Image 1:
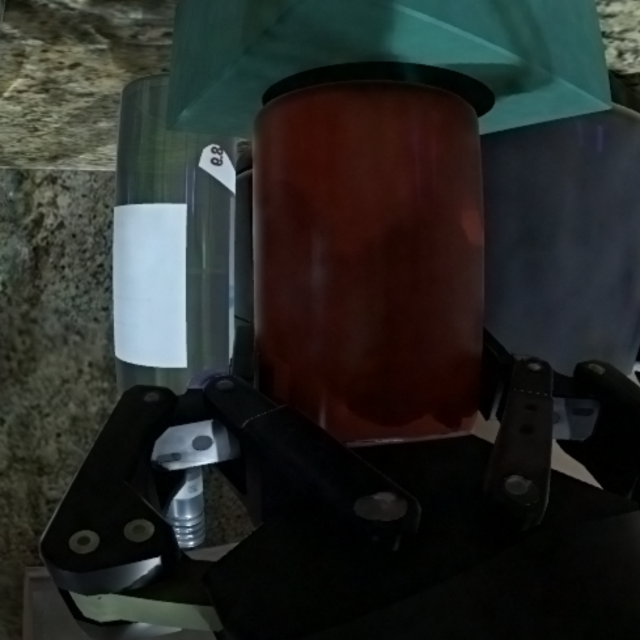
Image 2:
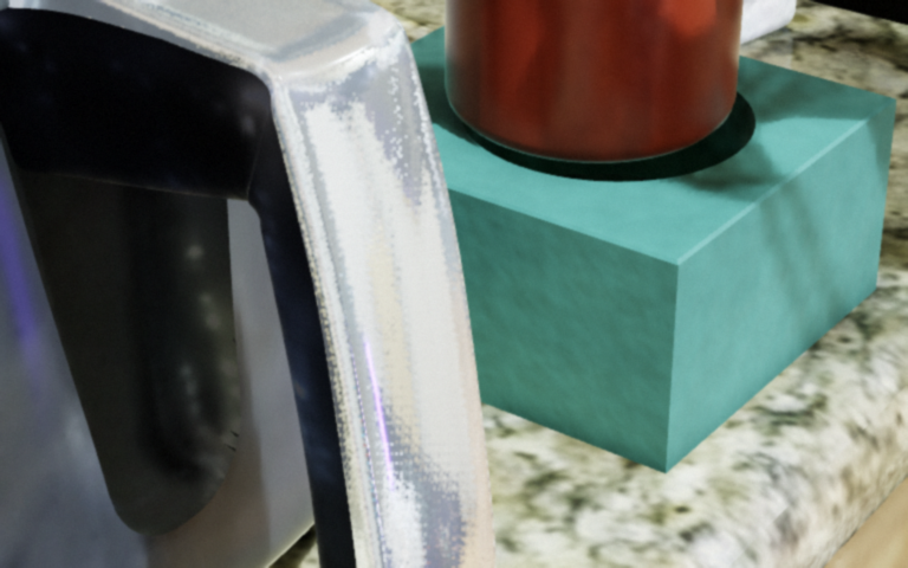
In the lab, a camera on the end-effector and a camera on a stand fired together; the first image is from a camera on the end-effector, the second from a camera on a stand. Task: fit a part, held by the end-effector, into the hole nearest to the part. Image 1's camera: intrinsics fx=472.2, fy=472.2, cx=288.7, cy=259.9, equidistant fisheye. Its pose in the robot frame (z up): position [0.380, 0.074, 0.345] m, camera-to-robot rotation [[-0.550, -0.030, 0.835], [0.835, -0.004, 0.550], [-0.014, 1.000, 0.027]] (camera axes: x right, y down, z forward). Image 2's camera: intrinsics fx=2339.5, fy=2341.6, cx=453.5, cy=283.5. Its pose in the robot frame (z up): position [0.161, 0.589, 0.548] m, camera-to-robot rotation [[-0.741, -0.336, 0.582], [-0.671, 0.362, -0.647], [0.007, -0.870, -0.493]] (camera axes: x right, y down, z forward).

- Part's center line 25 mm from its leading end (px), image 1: [367, 190]
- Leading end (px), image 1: [364, 113]
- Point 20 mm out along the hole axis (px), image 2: [610, 40]
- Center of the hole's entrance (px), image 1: [378, 105]

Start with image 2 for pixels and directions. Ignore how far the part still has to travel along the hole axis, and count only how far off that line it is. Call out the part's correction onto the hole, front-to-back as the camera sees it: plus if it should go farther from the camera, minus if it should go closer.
-4.0 mm
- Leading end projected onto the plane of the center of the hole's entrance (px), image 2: [589, 107]

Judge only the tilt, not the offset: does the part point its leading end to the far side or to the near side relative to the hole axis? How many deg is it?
1.6° to the far side

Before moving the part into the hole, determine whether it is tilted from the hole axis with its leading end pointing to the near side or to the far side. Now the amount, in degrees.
1.6° to the far side
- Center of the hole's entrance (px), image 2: [607, 114]
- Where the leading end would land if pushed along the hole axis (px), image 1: [364, 109]
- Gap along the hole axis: 1.5 mm
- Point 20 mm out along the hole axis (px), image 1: [379, 167]
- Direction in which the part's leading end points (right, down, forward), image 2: [-0.01, 0.86, 0.52]
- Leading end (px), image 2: [589, 101]
